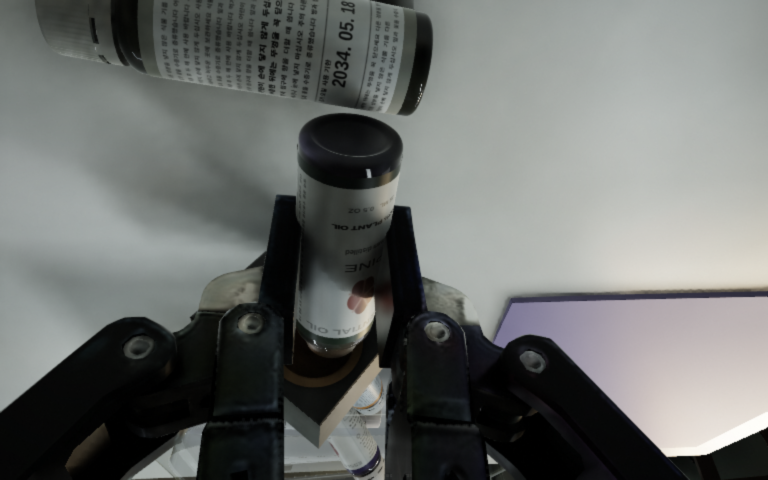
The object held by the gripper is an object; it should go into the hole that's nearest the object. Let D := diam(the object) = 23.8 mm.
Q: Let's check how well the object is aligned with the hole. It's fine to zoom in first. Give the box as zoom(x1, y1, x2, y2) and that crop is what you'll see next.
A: zoom(130, 40, 470, 380)
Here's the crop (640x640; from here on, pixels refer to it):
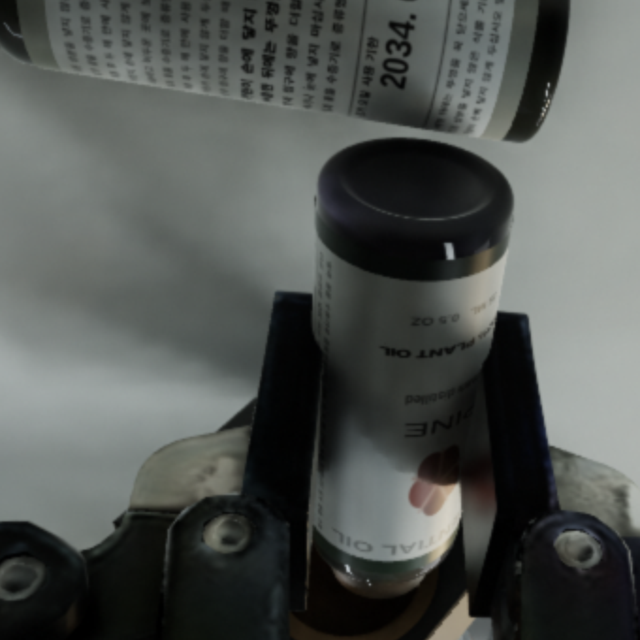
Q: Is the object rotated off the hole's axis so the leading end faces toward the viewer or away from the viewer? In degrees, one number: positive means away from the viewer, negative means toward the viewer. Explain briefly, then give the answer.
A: Leading end at [379, 558]
50 mm back along its center line: [404, 315]
If it were straight, that would be at [394, 386]
The difference has a component of 79.3 px away from the viewer
At about 6.31 px/mm, that's 79.3 / 6.31 = 12.6 mm
Its tail end leans asin(12.6 / 50) = 15° that way, so its leading end points toward the viewer
=> -15
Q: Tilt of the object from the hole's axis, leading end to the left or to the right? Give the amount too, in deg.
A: left, 1 deg
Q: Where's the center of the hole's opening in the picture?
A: [348, 565]
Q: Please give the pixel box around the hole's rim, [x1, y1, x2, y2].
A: [274, 500, 421, 635]
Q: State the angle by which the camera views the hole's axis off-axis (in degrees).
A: 24 deg
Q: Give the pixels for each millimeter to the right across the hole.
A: 6.0
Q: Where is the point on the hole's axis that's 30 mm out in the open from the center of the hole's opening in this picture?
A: [351, 477]
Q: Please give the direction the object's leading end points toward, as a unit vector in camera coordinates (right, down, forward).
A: [-0.13, 0.76, 0.63]
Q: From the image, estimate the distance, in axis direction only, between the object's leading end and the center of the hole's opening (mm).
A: 3.5 mm
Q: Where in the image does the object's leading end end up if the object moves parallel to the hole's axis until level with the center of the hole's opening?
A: [378, 567]
